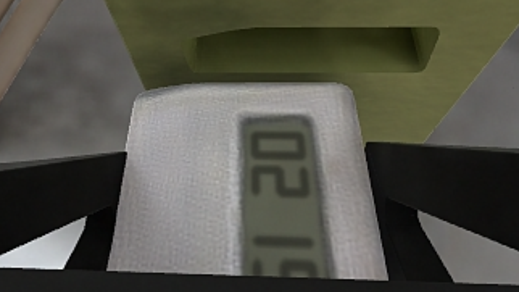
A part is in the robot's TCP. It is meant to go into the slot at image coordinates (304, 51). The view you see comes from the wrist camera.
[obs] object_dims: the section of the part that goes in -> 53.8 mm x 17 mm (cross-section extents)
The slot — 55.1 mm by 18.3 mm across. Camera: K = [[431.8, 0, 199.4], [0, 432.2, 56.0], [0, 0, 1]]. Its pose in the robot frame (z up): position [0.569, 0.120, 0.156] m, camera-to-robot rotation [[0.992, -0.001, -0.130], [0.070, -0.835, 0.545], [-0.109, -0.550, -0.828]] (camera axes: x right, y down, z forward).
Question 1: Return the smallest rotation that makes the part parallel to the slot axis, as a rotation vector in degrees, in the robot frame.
[4, 0, -1]

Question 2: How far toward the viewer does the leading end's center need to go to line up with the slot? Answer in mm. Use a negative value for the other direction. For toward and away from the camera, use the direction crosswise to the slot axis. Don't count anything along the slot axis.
+14.9

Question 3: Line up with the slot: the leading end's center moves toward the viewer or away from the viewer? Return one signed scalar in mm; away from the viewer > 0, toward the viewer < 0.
-14.9

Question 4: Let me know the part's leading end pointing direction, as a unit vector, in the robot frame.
[-0.02, 1.00, -0.08]

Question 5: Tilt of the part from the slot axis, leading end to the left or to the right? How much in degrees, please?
Left, 1 degree

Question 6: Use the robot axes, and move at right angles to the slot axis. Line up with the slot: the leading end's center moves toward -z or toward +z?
+z

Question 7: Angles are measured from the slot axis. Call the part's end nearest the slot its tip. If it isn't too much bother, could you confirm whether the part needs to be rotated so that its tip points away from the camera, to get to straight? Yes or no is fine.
No

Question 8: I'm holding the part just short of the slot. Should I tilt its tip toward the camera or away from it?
Toward the camera.

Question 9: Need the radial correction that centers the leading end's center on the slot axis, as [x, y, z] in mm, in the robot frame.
[14.1, 0.0, 15.5]

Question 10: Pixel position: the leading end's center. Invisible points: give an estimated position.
(242, 97)

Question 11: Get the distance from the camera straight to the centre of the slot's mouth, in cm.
9.9 cm

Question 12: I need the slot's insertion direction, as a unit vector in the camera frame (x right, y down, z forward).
[0.07, -0.84, 0.55]

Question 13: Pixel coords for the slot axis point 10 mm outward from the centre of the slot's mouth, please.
(307, 91)

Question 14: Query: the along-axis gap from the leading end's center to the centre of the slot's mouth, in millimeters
3.5 mm

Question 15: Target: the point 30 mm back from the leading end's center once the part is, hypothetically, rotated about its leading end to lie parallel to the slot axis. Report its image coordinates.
(239, 222)

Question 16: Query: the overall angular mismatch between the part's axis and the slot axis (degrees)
5 degrees
